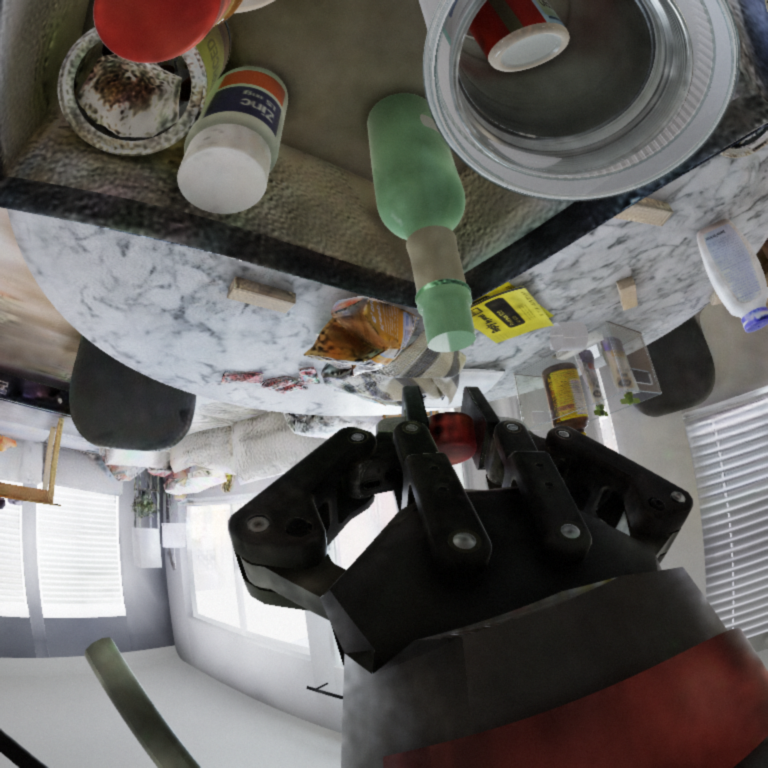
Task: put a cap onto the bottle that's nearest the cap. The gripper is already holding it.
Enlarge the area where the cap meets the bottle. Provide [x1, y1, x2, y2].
[320, 290, 540, 510]
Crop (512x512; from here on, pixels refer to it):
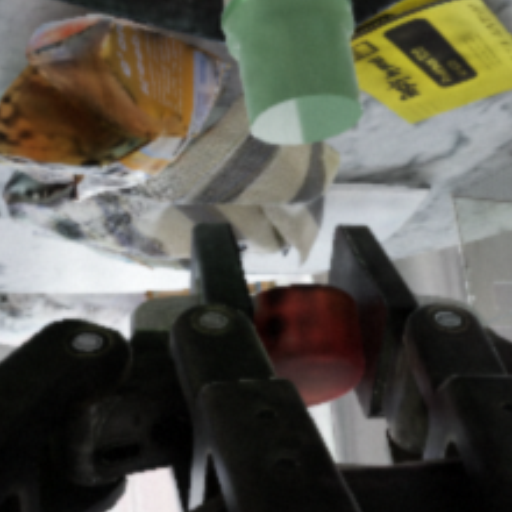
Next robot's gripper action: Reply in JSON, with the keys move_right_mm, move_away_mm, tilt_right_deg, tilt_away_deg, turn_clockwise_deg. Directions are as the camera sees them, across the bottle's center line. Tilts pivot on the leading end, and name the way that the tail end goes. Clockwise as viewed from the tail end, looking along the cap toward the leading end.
{"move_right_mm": 8.5, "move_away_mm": -3.9, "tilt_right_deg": 0, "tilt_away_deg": 17, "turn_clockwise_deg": 0}
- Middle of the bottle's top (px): (307, 121)
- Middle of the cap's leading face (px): (291, 317)
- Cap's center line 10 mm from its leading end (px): (298, 367)
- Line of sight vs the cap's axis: 61°
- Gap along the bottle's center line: 35.6 mm
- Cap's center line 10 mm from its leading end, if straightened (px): (298, 372)
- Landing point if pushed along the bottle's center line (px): (264, 137)
